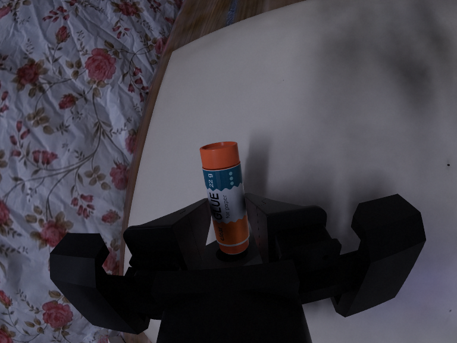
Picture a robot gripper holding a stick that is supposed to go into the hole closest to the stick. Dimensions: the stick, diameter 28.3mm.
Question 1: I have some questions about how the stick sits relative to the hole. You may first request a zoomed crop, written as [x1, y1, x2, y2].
[130, 120, 290, 280]
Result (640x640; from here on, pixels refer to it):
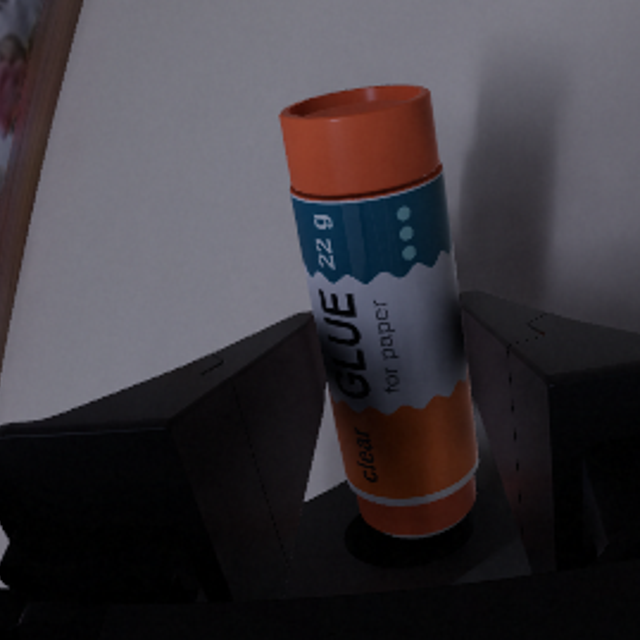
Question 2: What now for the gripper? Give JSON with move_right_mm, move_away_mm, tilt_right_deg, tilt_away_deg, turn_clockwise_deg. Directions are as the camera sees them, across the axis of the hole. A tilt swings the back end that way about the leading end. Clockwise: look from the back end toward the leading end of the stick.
{"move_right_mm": -2.9, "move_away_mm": 0.9, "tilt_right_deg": 0, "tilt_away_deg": 6, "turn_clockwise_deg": 0}
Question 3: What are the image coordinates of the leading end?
[418, 506]
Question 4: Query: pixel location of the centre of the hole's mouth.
[409, 529]
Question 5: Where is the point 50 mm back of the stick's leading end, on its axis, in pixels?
[385, 301]
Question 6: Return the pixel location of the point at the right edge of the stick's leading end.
[471, 497]
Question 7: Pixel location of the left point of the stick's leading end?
[365, 515]
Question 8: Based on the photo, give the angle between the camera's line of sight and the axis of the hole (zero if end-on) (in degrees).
57 degrees
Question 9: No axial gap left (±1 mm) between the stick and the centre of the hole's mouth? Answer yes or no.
no
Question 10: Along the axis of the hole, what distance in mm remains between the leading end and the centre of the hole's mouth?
6.0 mm
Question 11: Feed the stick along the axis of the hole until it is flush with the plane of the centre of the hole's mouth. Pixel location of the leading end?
[422, 529]
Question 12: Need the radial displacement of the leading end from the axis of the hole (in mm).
3.1 mm
